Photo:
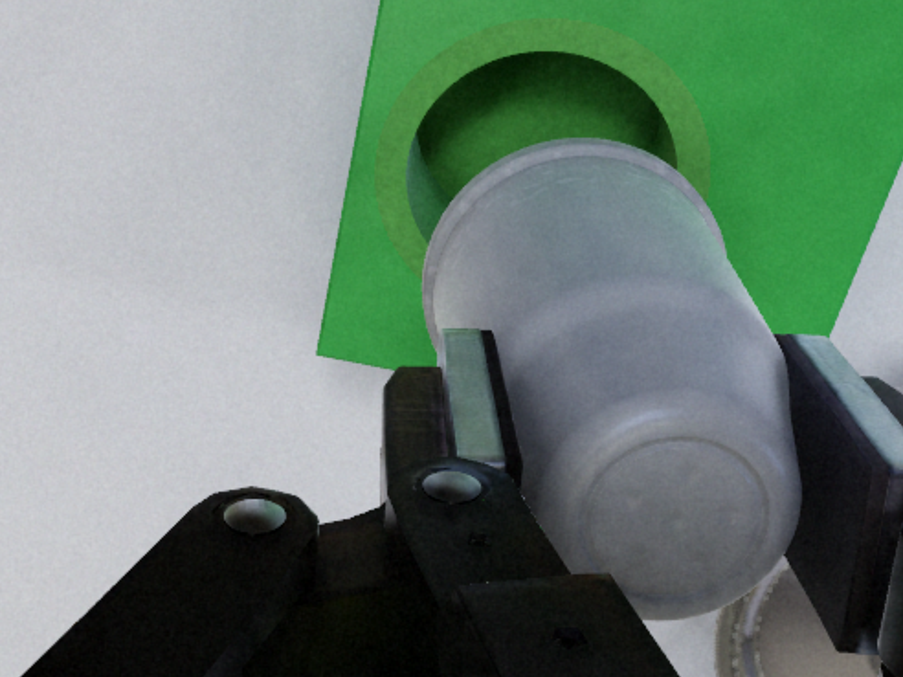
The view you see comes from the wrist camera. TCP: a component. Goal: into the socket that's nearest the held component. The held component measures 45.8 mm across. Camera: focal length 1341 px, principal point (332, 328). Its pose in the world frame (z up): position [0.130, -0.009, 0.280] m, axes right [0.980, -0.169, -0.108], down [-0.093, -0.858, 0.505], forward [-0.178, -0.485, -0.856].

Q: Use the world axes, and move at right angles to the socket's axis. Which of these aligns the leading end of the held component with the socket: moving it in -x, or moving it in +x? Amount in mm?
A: -x, 4 mm
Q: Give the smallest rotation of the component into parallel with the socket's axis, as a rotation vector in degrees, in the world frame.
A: [7, -7, 0]
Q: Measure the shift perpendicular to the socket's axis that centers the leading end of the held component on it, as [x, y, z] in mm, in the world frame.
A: [-3.6, 2.2, 0.0]
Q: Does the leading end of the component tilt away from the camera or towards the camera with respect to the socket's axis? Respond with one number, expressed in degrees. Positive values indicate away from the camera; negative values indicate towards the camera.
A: 7
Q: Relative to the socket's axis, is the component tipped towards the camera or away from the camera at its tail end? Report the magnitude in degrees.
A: towards, 7°
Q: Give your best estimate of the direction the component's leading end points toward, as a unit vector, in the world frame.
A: [-0.11, -0.12, -0.99]
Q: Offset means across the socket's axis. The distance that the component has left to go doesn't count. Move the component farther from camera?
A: No
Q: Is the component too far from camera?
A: Yes
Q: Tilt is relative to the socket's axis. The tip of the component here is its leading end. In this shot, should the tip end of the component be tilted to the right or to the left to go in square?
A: It should be tilted to the right.
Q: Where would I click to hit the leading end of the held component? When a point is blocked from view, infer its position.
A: (570, 281)
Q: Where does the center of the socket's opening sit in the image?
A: (540, 180)
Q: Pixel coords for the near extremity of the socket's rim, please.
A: (529, 51)
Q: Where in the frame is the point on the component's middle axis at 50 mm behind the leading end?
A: (633, 427)
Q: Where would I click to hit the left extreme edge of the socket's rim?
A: (407, 193)
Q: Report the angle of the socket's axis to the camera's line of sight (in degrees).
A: 24°
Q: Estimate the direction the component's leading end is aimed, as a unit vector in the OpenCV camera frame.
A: [0.01, -0.38, 0.92]
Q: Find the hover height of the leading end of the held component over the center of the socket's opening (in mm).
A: 34 mm
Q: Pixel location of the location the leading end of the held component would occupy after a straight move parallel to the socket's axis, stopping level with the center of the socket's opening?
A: (561, 189)
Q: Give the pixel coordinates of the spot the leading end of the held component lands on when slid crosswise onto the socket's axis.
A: (545, 270)
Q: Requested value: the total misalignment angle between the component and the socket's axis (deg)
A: 10°
